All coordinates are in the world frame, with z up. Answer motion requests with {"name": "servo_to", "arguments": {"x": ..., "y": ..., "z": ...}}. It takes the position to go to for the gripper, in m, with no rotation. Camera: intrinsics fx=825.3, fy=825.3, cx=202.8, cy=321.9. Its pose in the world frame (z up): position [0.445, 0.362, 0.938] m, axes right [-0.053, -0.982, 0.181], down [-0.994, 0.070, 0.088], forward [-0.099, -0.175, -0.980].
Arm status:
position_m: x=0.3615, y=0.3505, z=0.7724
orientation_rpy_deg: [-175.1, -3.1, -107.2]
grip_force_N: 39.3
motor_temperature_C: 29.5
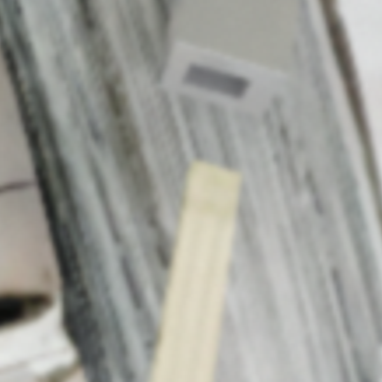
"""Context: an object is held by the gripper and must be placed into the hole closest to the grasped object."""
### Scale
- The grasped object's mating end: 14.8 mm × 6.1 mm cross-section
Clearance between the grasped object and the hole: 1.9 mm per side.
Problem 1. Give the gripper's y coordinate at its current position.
0.3505 m
